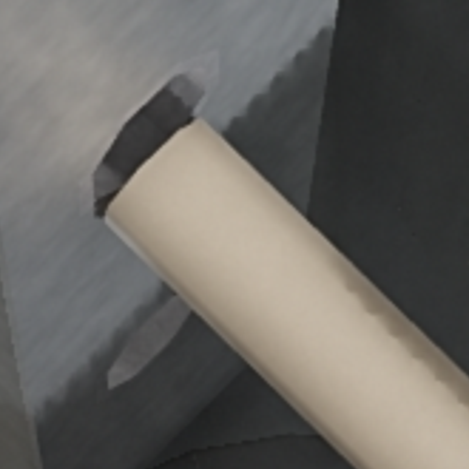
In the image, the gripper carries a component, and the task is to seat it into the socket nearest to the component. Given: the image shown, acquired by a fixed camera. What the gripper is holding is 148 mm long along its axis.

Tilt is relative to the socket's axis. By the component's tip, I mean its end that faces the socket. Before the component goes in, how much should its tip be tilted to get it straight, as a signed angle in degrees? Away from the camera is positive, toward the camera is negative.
+7.7°
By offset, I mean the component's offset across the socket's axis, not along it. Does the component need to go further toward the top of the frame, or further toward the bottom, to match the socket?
Further toward the top
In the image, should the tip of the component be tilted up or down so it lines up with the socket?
down
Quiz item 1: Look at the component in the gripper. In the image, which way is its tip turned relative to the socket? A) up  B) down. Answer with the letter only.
A
